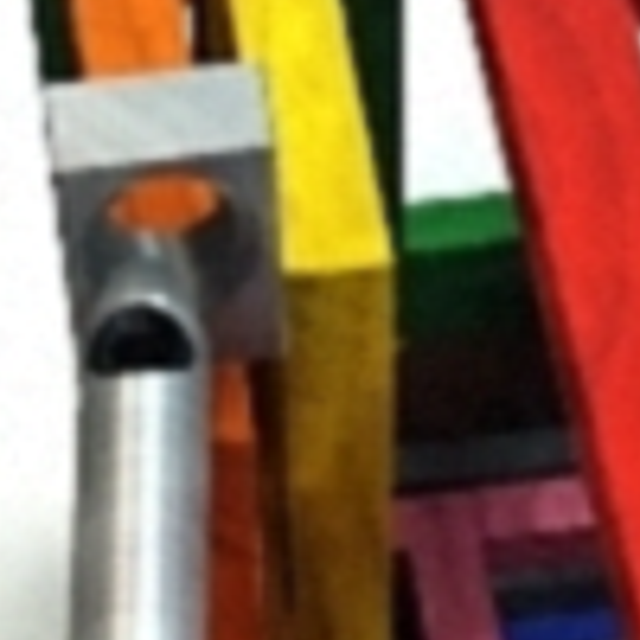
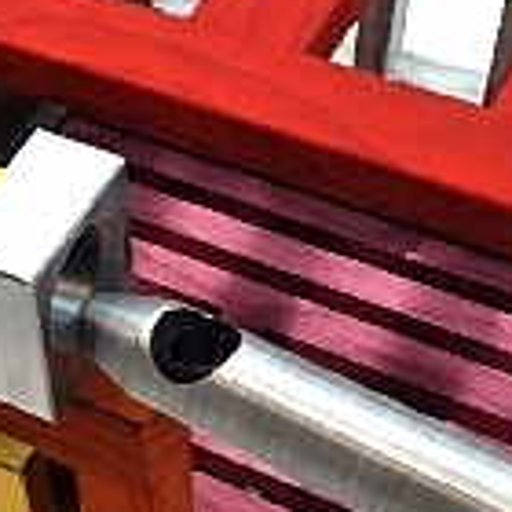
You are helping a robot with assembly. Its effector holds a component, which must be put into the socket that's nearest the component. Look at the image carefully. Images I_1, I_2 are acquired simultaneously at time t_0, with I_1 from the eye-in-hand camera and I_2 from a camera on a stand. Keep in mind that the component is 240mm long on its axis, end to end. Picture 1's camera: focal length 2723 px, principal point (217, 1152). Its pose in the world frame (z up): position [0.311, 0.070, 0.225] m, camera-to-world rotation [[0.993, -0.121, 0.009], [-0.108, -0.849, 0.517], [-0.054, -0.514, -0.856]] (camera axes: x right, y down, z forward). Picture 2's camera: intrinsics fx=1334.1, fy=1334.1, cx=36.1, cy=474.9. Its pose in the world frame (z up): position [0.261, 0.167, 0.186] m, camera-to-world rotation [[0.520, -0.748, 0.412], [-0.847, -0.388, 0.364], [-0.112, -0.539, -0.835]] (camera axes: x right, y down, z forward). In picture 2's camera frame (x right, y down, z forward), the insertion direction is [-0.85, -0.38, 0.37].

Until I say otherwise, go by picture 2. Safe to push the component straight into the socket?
Not yet. Tilt the component's tail end 4 degrees toward the top of the picture and 6 degrees further from the camera, pivoting on its leading end. Shift the component 2.4 mm toward the top of the picture. Then push it straight in.
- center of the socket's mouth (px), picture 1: (171, 246)
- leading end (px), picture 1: (146, 283)
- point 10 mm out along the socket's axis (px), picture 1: (188, 355)
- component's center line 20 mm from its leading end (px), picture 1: (140, 503)
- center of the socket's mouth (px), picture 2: (86, 282)
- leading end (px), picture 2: (91, 318)
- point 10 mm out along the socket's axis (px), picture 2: (201, 326)
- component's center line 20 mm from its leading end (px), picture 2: (316, 427)
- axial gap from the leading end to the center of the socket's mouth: 1.3 mm
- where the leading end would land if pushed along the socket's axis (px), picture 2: (76, 312)
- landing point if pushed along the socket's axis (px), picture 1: (144, 269)
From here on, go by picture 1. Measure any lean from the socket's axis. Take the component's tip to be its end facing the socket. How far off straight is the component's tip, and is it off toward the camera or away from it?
3°, away from the camera
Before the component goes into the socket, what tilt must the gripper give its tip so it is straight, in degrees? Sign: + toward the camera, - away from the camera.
+3°
